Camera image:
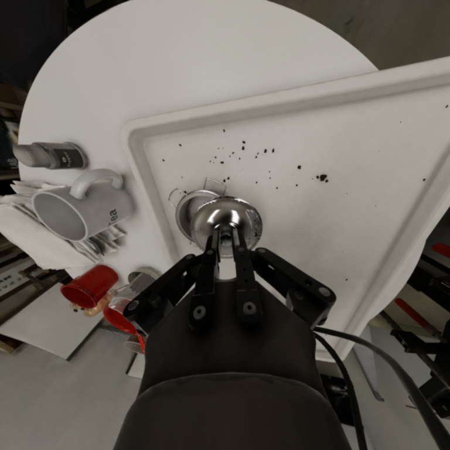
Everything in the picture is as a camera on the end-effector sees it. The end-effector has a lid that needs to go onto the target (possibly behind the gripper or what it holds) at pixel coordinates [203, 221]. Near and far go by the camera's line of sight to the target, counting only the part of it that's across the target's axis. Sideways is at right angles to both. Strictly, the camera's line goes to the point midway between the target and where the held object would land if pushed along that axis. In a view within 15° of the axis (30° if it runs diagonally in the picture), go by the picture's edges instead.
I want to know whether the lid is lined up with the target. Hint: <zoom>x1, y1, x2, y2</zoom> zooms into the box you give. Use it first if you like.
<zoom>130, 90, 360, 320</zoom>
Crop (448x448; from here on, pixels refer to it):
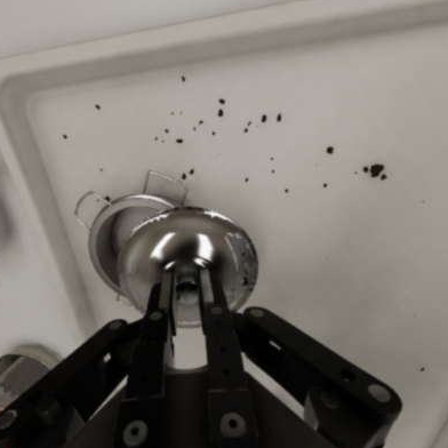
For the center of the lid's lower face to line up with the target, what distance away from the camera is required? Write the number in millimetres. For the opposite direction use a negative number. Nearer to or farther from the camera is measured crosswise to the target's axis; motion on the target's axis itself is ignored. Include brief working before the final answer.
Leading end at (187, 275), target at (144, 256)
Gap along the axis ≈ 34.3 mm
Pushed straight on, it lands at (193, 253)
Its miss has a component of 23.1 px nearer to the camera
Scale that way ≈ 1.07 px/mm
Offset = 23.1 / 1.07 = 21.6 mm
Answer: 21.6
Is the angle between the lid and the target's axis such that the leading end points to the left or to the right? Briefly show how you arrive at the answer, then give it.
Leading end at (187, 275)
20 mm back along its center line: (187, 291)
If it were straight, that would be at (183, 291)
The difference has a component of 4.2 px to the right
At about 1.6 px/mm, that's 4.2 / 1.6 = 2.6 mm
Its rear end leans asin(2.6 / 20) = 7° that way, so its leading end points to the left
Answer: left
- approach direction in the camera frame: [0.14, -0.46, 0.88]
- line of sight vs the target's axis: 31°
